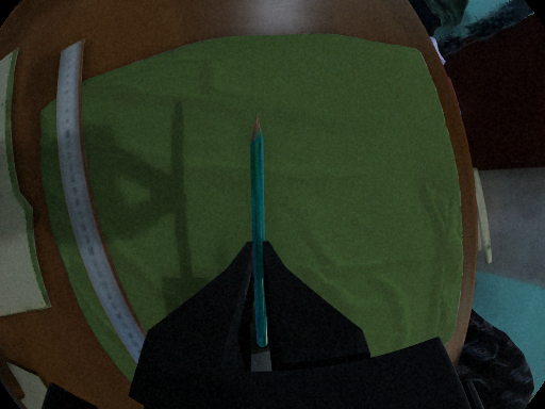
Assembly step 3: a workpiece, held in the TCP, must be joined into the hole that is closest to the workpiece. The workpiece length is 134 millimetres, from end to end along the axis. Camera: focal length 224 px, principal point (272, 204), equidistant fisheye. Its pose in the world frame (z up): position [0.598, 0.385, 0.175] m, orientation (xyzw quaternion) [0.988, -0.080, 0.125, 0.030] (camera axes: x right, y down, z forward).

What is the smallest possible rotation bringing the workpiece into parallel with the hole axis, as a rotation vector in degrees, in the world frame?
[-2, 0, 0]
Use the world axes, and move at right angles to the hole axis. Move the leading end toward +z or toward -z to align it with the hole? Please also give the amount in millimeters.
-z, 2.5 mm
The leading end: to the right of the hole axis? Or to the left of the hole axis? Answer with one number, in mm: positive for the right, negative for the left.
-0.3
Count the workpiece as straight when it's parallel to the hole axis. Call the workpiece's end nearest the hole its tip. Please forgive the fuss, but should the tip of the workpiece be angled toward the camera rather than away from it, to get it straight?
Yes
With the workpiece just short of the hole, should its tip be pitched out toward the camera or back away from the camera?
Out toward the camera
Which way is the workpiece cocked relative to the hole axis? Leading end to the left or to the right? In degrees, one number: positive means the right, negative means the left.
0
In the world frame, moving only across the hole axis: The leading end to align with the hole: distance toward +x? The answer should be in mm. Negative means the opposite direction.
0.7
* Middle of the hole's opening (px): (262, 344)
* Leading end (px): (262, 343)
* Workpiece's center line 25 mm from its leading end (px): (260, 311)
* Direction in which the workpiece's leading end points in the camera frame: [0.02, 1.00, 0.08]
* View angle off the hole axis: 52 degrees
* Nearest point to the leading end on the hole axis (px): (262, 341)
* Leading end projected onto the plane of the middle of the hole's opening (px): (262, 347)
